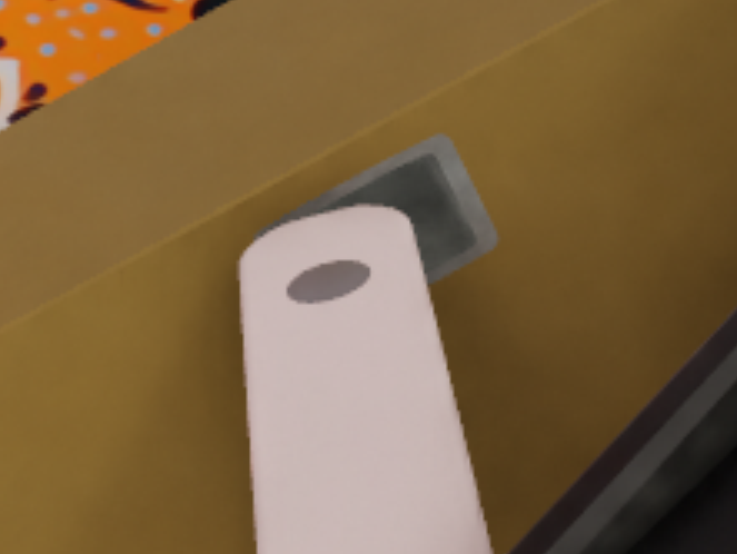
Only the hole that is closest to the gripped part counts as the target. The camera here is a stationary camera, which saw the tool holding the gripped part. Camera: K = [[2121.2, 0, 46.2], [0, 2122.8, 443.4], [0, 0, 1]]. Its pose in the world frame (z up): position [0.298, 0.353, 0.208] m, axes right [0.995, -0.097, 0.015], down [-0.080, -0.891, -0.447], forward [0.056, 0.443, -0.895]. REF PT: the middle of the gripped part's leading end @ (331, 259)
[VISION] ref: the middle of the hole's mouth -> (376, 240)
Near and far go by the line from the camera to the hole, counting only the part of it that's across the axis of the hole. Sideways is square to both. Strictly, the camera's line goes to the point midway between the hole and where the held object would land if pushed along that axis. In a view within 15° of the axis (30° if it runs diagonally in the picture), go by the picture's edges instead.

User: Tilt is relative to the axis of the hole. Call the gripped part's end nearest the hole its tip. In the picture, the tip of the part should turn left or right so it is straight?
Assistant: left

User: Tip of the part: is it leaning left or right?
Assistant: Right.

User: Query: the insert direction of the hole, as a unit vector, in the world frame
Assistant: [0.00, 0.83, -0.56]

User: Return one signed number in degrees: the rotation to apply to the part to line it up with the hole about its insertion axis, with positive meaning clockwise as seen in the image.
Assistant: -12

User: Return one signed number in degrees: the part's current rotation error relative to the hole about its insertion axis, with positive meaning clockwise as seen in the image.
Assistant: 12
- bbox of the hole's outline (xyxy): [271, 148, 480, 328]
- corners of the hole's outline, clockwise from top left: (271, 235), (432, 148), (480, 244), (322, 328)
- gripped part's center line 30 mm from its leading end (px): (365, 481)
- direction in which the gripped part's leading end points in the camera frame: [0.05, -0.50, 0.87]
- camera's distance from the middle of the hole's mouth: 15.1 cm
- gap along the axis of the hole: 2 mm
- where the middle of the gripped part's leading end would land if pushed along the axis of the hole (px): (325, 249)
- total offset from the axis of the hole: 4 mm
